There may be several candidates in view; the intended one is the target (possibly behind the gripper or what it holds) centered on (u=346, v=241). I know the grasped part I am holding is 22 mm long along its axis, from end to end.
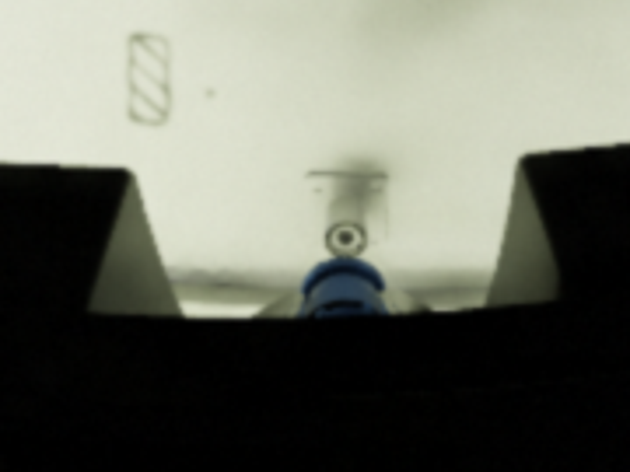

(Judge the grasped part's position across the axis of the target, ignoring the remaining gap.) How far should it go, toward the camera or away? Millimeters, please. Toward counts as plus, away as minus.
-5 mm
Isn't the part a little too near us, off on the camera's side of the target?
Yes
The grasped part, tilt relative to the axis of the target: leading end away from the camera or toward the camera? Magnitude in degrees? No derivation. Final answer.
toward, 1°
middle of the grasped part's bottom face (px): [343, 292]
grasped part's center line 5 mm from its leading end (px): [344, 305]
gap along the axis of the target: 31 mm
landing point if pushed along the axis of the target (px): [343, 220]
